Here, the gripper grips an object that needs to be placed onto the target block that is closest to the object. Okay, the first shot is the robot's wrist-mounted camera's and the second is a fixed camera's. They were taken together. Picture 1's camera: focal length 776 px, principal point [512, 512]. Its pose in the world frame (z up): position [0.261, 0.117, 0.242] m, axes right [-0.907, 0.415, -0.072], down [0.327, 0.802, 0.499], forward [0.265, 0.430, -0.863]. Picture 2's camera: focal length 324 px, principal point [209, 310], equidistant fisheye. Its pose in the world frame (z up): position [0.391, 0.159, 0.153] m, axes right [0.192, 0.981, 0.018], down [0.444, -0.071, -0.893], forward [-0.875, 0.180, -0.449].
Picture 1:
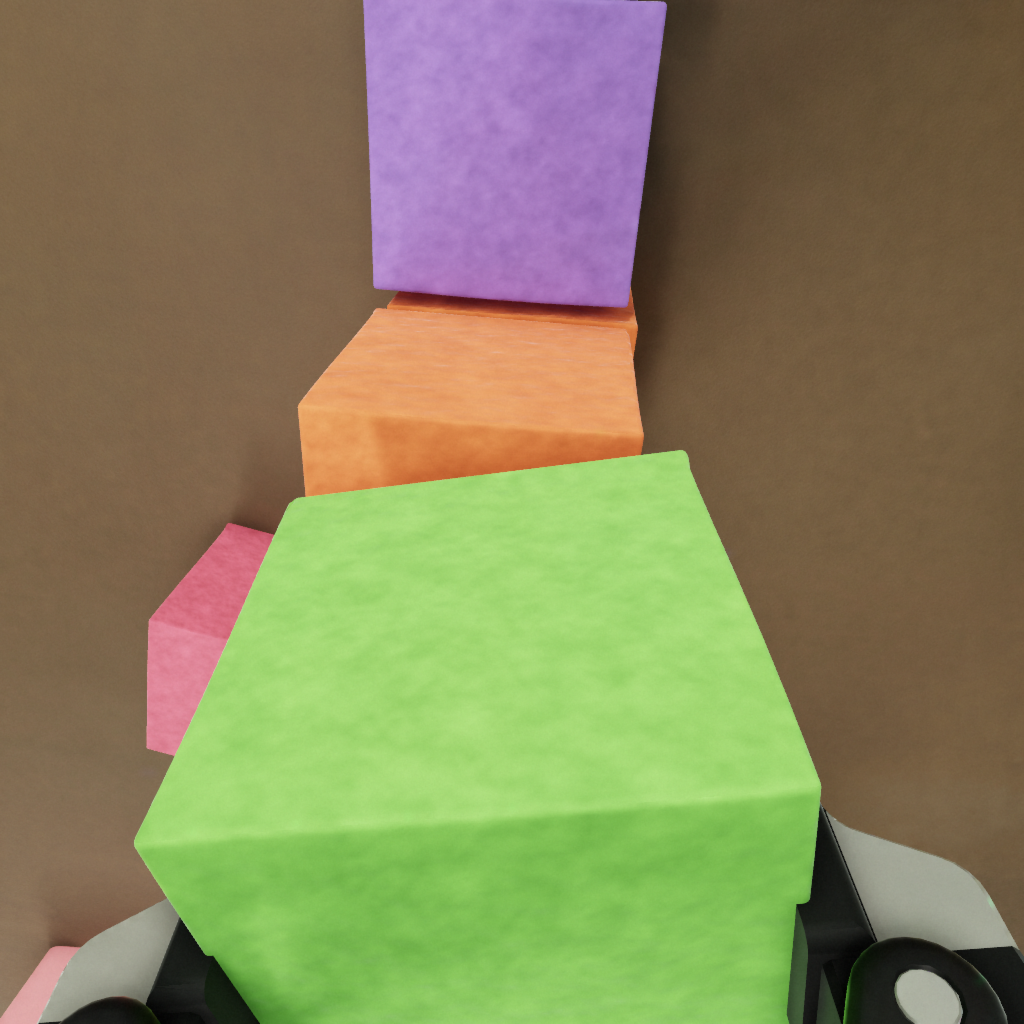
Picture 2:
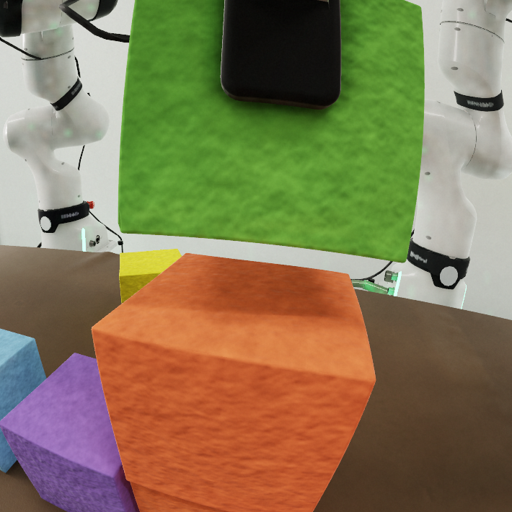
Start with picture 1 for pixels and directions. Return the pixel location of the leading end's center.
[513, 624]
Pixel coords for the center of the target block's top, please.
[463, 565]
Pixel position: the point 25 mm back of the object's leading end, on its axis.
[513, 734]
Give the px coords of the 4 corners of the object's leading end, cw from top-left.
[293, 496], [686, 447], [694, 728], [383, 758]
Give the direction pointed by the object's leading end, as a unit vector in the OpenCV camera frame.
[0.00, -0.53, 0.85]
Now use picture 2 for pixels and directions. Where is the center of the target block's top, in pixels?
[251, 293]
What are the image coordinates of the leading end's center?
[260, 224]
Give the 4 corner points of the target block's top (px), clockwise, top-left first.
[88, 328], [185, 251], [351, 273], [381, 380]
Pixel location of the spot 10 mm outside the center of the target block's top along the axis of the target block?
[254, 258]
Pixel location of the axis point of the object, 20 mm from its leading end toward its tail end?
[266, 155]
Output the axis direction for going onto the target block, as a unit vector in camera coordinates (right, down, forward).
[-0.02, 0.89, 0.45]
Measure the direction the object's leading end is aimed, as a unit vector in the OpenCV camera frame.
[-0.07, 0.92, 0.40]
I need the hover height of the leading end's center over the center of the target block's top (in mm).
17.3
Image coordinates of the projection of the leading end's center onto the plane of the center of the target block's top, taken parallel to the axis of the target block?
[256, 279]
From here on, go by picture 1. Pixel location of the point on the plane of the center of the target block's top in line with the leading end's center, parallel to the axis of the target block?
[520, 568]
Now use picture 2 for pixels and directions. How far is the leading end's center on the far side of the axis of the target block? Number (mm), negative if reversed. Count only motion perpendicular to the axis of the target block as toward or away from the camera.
11.0
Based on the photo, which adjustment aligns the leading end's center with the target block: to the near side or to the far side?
near side
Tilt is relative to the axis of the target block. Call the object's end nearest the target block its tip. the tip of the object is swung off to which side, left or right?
left
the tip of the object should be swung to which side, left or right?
right
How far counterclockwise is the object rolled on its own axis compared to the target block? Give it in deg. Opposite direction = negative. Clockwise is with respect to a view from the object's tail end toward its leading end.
11.7
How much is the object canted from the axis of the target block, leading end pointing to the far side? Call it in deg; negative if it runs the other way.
-3.7
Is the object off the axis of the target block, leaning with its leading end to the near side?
yes
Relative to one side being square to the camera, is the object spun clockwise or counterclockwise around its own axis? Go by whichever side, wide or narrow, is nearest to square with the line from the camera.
counterclockwise
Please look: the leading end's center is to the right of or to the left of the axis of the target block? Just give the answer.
right
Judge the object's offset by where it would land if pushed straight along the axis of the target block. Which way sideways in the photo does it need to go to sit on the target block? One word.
left
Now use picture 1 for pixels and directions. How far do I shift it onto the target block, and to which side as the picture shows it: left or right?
11.0 mm to the left
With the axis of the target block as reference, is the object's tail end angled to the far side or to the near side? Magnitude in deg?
1.3° to the far side
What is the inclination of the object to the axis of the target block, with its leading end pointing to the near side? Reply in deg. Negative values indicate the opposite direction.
1.3
